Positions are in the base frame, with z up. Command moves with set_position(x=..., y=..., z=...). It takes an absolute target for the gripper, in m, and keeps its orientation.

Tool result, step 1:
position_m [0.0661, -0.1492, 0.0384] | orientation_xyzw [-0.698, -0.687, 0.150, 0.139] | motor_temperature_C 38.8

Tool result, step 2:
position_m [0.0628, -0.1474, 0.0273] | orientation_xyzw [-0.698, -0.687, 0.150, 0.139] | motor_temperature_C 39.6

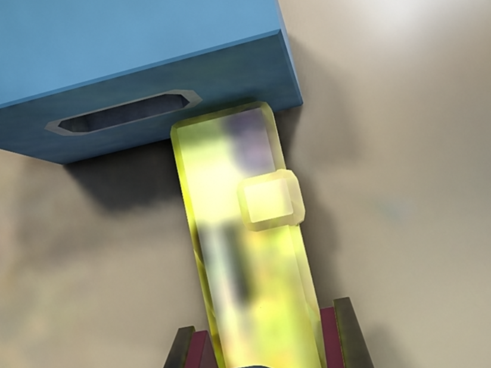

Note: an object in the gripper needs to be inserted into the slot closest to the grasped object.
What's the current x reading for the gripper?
0.0628
